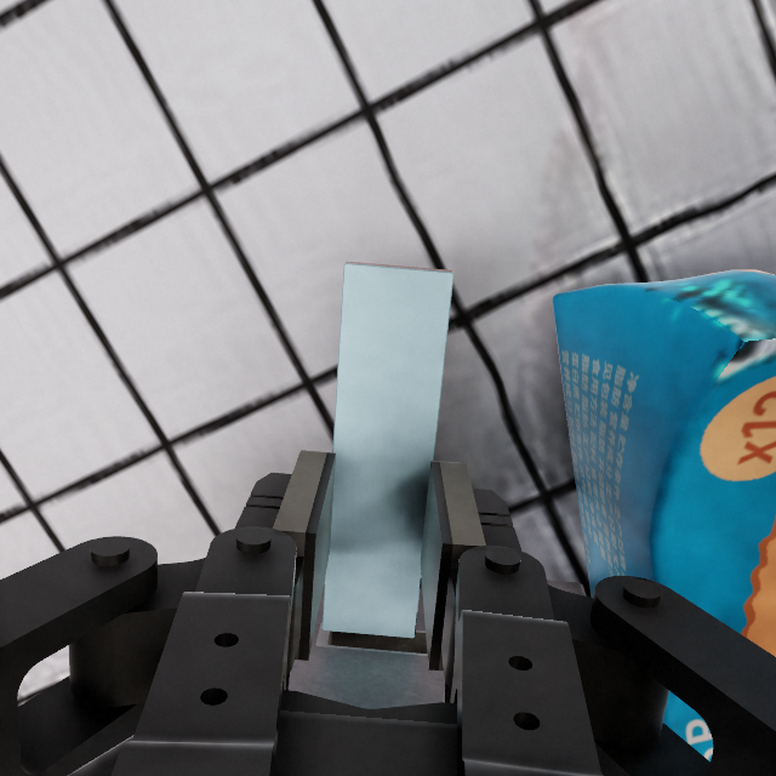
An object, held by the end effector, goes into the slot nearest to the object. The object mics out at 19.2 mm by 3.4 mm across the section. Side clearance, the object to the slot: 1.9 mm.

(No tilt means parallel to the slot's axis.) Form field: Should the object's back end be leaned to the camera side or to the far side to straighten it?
The back end should be leaned 3° to the far side.
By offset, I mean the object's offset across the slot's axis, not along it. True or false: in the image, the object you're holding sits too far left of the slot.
True
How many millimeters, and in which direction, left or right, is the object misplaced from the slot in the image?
3 mm, left
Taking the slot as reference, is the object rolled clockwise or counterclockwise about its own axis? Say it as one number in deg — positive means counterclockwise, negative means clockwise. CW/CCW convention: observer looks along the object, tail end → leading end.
1
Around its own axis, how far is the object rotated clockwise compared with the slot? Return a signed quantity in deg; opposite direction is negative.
-1
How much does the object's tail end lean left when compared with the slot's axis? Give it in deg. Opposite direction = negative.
-1
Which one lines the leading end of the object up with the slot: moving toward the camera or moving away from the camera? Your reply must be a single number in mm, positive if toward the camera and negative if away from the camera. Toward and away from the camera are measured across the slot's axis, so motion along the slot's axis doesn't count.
0
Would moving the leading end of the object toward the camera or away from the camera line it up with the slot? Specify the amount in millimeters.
0 mm
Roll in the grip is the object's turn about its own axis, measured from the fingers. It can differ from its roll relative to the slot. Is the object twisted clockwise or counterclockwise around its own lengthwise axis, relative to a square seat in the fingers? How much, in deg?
Clockwise, 1°
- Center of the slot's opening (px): x=384, y=639
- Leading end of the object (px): x=368, y=629
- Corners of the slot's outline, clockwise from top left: x=331, y=624, x=439, y=634, x=439, y=655, x=327, y=644
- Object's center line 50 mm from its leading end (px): x=387, y=405
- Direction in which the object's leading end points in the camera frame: [-0.08, 0.93, 0.35]
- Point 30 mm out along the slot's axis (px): x=393, y=508
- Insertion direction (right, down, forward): [-0.06, 0.95, 0.30]
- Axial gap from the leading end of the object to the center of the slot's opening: 2 mm
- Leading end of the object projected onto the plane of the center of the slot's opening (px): x=368, y=637
